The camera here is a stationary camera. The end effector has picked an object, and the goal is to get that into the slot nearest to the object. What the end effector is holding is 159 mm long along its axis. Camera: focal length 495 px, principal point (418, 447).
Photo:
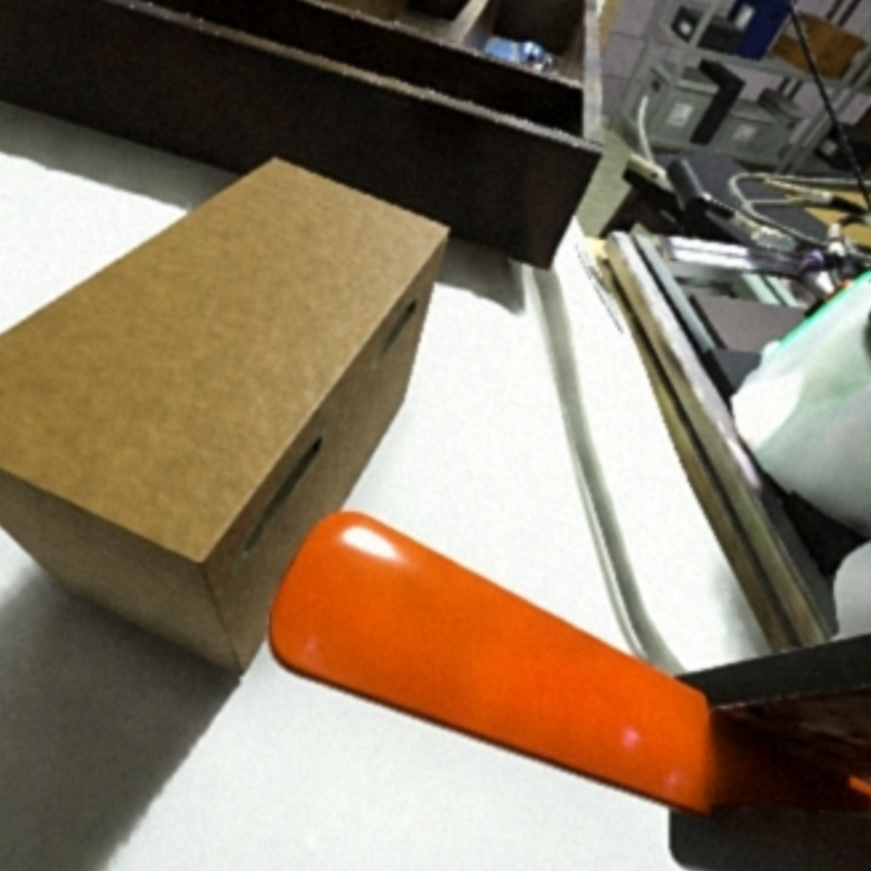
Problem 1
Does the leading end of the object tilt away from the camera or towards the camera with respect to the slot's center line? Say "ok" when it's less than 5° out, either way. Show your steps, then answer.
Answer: If it were straight, the object would be seen about 78° from end-on
It's seen about 86° from end-on
Its rear end leans 86 - 78 = 8° away from the camera, so its leading end points towards the camera
Answer: towards

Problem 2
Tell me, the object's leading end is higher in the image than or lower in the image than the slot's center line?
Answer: lower

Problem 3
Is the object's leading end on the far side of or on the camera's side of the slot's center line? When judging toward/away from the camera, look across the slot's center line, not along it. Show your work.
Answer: Leading end at (288, 564), slot at (285, 489)
Gap along the axis ≈ 8.2 mm
Pushed straight in, it lands at (233, 538)
Its miss has a component of 23.2 px towards the camera
Scale that way ≈ 2.09 px/mm
Offset = 23.2 / 2.09 = 11.1 mm
Answer: camera's side
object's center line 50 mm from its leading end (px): (624, 722)
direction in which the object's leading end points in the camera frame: [-0.90, -0.44, -0.05]
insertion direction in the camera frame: [-0.91, -0.40, 0.08]
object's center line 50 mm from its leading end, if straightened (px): (651, 735)
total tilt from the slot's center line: 8°
